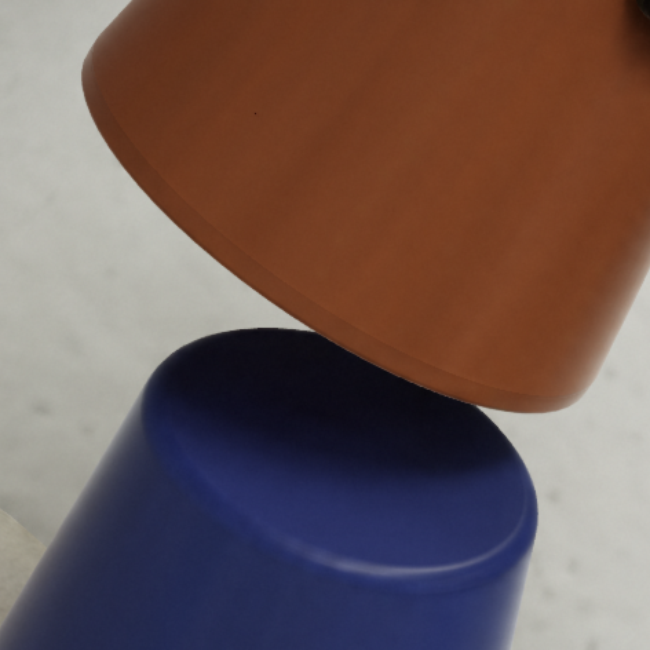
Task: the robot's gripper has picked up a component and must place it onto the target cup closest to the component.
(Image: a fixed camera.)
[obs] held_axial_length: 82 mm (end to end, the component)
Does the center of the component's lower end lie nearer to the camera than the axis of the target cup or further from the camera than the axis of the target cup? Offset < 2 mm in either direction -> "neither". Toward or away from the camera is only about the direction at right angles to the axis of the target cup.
further
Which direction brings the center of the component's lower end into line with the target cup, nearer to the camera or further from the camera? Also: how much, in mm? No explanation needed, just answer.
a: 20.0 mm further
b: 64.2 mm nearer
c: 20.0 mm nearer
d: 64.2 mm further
c
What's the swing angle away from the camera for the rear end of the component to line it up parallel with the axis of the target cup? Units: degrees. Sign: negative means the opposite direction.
-11
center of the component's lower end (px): (336, 224)
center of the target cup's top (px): (345, 445)
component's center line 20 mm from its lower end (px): (419, 102)
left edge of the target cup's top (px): (154, 370)
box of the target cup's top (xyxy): [150, 322, 538, 576]
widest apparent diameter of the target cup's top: 404 px
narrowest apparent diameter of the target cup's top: 218 px
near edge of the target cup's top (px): (305, 552)
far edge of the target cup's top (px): (383, 344)
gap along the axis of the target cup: 18.3 mm
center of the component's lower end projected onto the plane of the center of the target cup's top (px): (293, 336)
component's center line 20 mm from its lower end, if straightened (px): (384, 98)
